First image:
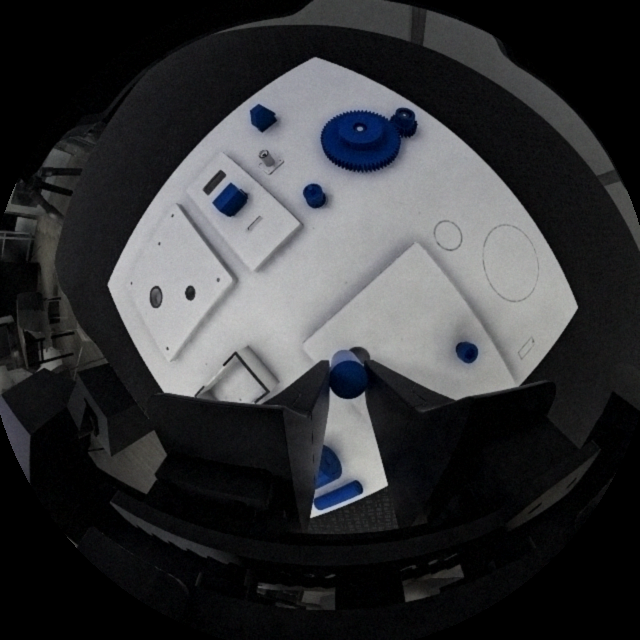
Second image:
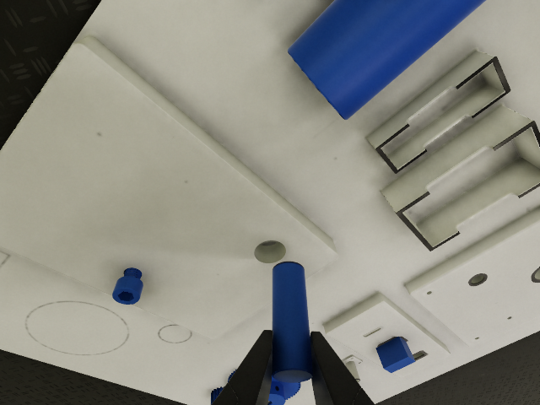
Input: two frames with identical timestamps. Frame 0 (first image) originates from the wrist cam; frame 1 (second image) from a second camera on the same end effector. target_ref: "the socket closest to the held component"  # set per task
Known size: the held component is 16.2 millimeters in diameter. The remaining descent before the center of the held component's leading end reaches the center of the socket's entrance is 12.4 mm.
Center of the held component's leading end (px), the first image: x=344, y=362
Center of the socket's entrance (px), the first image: x=357, y=359
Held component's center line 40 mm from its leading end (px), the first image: x=347, y=375
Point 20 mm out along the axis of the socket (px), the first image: x=356, y=368
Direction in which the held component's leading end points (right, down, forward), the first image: [0.07, 0.04, 1.00]
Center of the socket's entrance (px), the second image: x=270, y=252
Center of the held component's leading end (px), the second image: x=288, y=269
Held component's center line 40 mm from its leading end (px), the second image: x=291, y=352
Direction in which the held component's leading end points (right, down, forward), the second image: [0.01, -0.70, 0.71]
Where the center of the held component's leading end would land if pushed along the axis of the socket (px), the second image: x=284, y=252
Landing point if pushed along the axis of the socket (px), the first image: x=345, y=357

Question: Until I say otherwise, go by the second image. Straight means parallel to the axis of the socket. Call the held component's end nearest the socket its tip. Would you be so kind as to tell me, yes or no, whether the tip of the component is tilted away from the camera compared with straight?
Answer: No

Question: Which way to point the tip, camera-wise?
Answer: Away from the camera.

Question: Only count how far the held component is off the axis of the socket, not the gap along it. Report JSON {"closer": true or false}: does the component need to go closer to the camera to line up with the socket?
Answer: {"closer": true}

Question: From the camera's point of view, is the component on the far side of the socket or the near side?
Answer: The far side

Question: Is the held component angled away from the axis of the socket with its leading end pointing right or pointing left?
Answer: Right

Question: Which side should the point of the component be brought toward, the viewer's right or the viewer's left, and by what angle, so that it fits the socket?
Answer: The viewer's left, 7.3°
